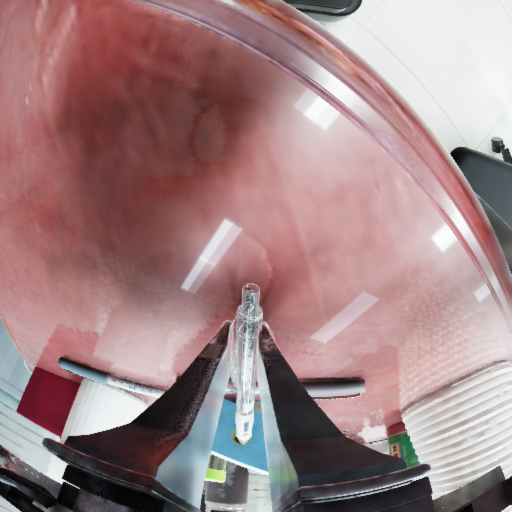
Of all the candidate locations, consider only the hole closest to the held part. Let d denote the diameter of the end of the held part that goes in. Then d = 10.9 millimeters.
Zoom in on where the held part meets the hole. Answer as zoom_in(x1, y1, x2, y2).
zoom_in(210, 390, 310, 490)
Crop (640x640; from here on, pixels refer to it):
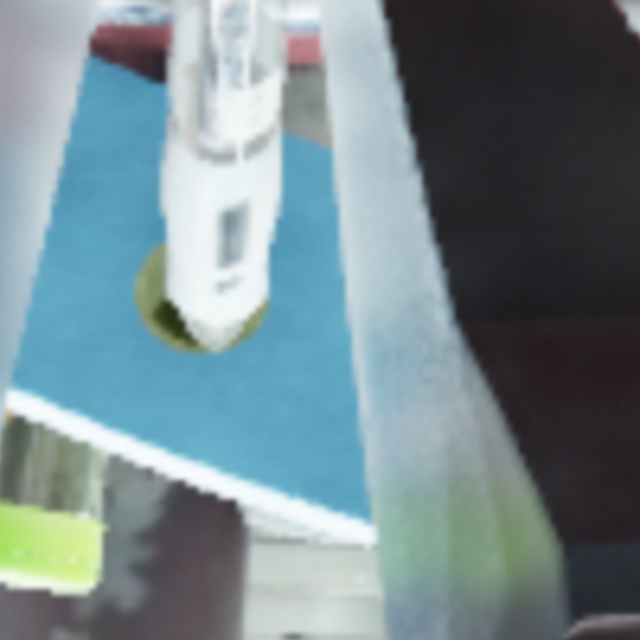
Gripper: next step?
Tilt the held part's rear end 13 deg down in the image, pivoting on its leading end. Shift the held part 1 mm left and 7 mm up in the image. Then push it straight in.
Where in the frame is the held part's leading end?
[213, 338]
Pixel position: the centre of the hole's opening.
[202, 293]
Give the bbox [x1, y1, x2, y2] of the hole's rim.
[145, 241, 258, 344]
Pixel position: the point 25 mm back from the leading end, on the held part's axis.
[217, 258]
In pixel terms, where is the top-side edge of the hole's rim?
[203, 241]
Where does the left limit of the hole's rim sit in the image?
[144, 290]
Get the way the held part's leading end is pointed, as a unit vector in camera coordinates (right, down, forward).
[-0.05, 0.90, 0.44]
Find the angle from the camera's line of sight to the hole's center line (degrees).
10
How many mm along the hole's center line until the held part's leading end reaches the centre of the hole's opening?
Hard to tell from nearly end-on: roughly 0 to 13 mm. A look from the side would help.
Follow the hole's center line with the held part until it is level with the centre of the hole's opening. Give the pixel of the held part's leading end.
[212, 346]
